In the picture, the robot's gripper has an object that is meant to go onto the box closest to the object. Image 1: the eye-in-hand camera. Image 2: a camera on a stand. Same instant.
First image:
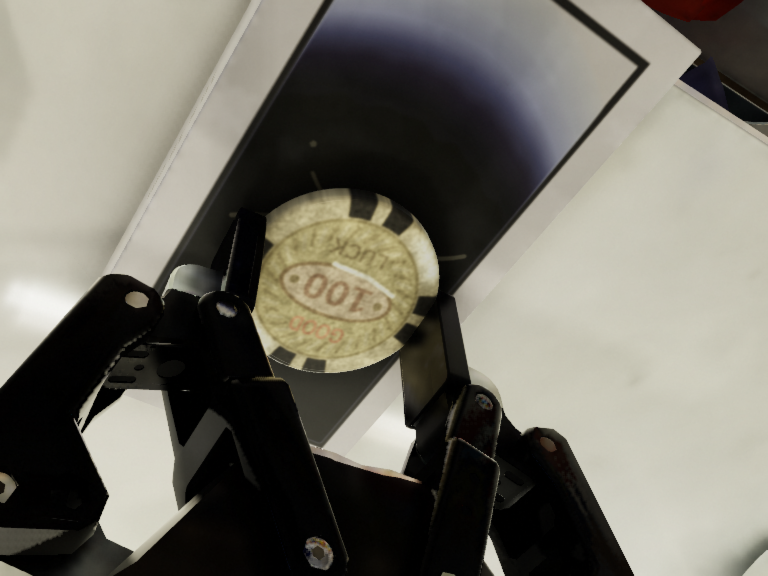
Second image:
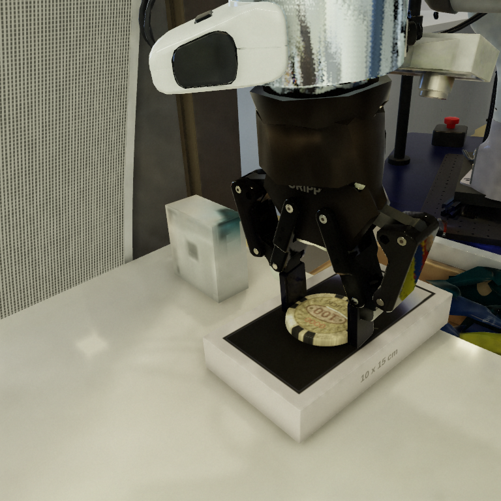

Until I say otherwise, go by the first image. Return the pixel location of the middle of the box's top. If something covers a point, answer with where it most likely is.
(349, 227)

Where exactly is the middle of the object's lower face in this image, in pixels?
(334, 280)

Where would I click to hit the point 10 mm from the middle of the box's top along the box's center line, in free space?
(351, 246)

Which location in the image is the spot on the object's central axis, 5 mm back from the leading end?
(335, 290)

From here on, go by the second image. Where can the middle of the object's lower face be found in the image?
(325, 322)

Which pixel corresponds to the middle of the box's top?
(333, 314)

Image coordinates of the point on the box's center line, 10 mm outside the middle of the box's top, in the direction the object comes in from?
(333, 303)

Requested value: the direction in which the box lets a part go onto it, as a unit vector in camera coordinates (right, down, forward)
[0.05, 0.88, 0.48]

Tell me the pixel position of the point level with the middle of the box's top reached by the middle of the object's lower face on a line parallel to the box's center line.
(324, 325)

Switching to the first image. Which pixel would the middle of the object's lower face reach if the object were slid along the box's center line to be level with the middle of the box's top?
(334, 273)

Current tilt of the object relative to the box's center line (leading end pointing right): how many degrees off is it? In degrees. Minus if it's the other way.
0

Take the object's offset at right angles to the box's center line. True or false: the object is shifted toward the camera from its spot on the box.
False

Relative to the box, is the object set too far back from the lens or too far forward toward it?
Too far back from the lens, 15.1 mm.

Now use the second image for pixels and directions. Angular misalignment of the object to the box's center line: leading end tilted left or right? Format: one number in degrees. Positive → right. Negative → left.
0

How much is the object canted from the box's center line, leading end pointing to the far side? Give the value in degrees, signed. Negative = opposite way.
-1
